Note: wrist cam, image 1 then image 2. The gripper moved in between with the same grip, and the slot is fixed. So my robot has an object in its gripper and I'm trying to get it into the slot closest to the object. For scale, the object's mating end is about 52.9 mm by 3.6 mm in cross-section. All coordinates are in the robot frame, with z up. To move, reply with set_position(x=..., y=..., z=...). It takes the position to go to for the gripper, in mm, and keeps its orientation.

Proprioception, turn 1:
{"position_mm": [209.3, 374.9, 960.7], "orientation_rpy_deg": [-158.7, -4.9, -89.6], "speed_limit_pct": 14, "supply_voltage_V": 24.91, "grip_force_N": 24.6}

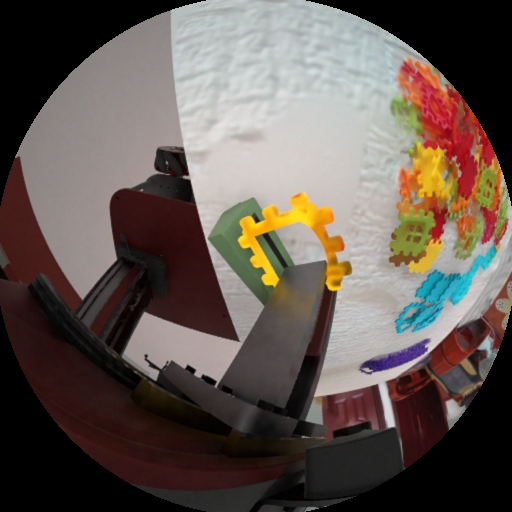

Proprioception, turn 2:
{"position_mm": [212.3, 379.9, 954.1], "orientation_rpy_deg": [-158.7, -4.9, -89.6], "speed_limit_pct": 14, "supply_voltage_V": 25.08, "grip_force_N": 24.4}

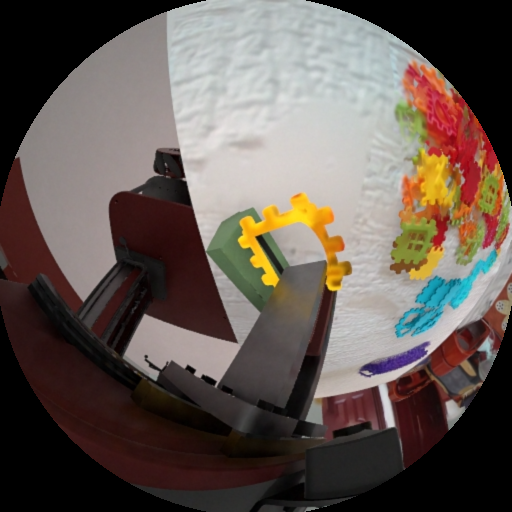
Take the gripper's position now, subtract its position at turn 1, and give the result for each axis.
[3.0, 5.0, -6.6]
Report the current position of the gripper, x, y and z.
[212.3, 379.9, 954.1]
